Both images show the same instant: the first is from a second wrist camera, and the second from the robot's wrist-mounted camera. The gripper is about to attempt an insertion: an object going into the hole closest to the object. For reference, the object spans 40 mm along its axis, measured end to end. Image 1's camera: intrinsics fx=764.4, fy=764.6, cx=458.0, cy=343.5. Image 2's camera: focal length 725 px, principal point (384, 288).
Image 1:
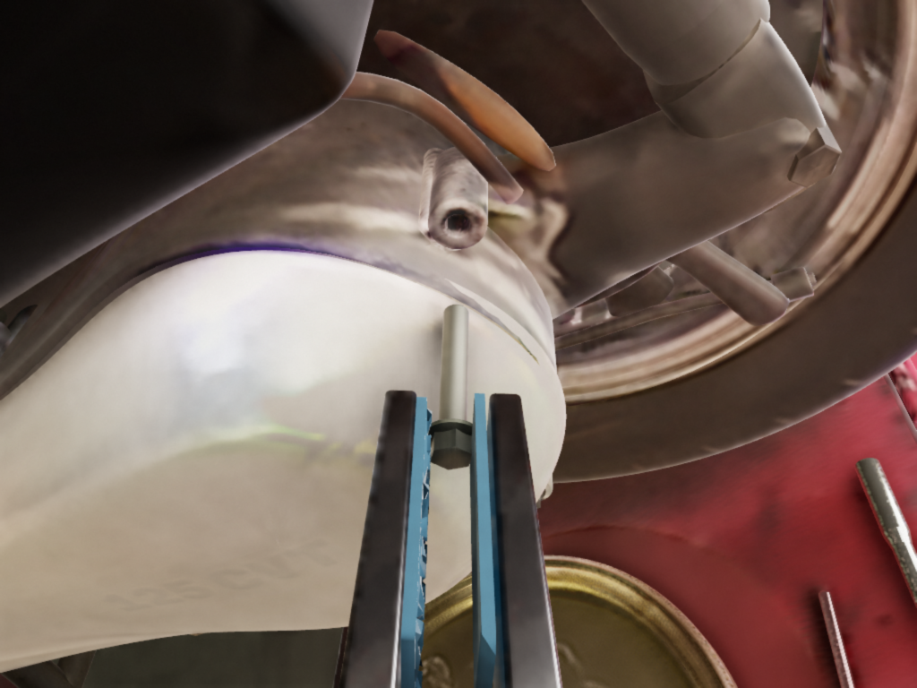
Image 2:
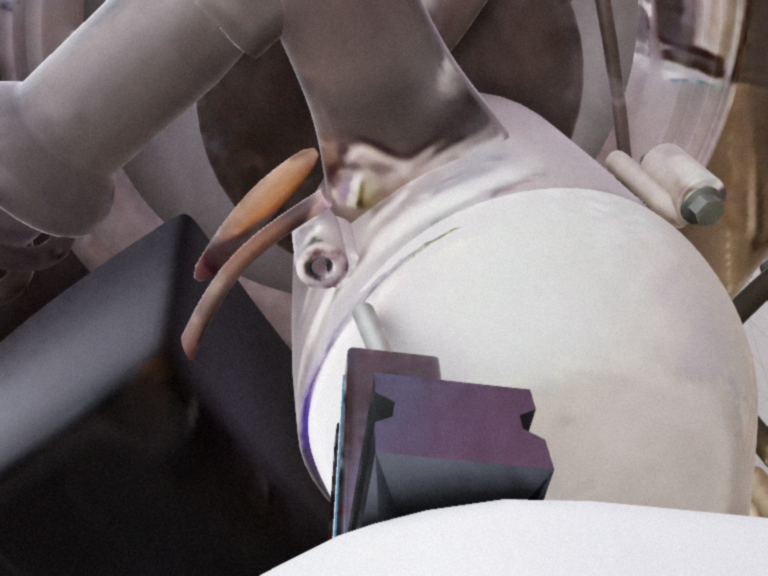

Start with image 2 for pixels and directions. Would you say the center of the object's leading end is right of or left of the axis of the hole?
Right

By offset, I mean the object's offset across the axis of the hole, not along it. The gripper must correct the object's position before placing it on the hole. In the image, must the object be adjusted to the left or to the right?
To the left

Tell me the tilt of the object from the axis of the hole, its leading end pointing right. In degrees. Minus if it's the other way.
-7

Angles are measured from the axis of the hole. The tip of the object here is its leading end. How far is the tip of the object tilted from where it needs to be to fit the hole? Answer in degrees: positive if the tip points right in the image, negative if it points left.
-7°

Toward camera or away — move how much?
1.3 mm toward the camera.

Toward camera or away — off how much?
1.3 mm away from the camera.
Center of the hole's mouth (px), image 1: (457, 226)
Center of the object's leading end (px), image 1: (456, 311)
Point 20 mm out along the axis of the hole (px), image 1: (453, 277)
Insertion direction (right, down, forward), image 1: [0.05, -0.69, 0.72]
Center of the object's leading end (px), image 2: (362, 310)
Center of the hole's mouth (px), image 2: (322, 268)
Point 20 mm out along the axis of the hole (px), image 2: (328, 308)
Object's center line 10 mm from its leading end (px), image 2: (372, 332)
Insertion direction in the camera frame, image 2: [-0.15, -0.55, 0.82]
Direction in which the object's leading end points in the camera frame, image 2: [-0.27, -0.53, 0.81]
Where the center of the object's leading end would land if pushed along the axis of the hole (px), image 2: (352, 266)
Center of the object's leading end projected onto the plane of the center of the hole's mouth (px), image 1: (460, 253)
